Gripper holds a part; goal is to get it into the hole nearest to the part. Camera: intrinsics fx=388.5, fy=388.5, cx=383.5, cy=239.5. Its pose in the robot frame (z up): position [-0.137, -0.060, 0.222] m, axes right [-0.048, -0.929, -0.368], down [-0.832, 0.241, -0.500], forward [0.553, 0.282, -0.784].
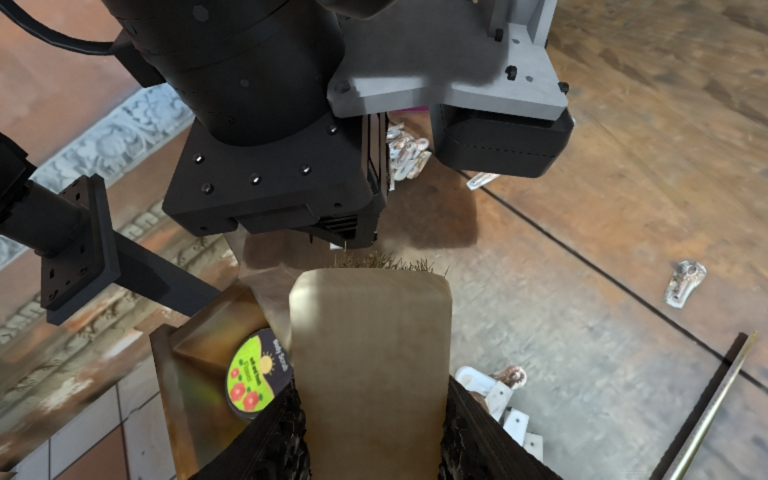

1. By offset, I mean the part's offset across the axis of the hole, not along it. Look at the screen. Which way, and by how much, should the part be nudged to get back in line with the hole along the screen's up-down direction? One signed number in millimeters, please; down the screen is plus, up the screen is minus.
-9 mm
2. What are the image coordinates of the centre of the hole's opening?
[310, 232]
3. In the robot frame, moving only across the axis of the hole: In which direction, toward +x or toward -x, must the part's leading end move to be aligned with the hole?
+x
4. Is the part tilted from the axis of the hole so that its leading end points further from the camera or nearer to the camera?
nearer
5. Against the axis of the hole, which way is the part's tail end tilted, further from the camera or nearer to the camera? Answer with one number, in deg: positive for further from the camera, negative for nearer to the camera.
5
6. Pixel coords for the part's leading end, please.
[330, 243]
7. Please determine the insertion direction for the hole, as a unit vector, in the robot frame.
[0.01, 1.00, 0.00]
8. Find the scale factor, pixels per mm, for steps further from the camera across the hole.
0.8
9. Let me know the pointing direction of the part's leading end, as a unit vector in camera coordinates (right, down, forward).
[-0.96, 0.19, 0.20]
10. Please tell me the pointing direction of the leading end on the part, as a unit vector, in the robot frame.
[0.00, 0.99, 0.10]
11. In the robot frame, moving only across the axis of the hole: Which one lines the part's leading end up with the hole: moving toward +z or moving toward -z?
+z
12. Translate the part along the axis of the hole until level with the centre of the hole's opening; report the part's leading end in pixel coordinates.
[314, 247]
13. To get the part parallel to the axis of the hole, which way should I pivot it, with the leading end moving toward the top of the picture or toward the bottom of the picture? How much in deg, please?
down, 3°
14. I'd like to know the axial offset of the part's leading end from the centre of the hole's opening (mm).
10 mm
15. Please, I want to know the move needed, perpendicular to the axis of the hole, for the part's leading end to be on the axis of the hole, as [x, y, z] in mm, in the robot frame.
[7.4, -0.1, 5.3]
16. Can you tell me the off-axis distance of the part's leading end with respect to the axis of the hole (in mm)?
9 mm
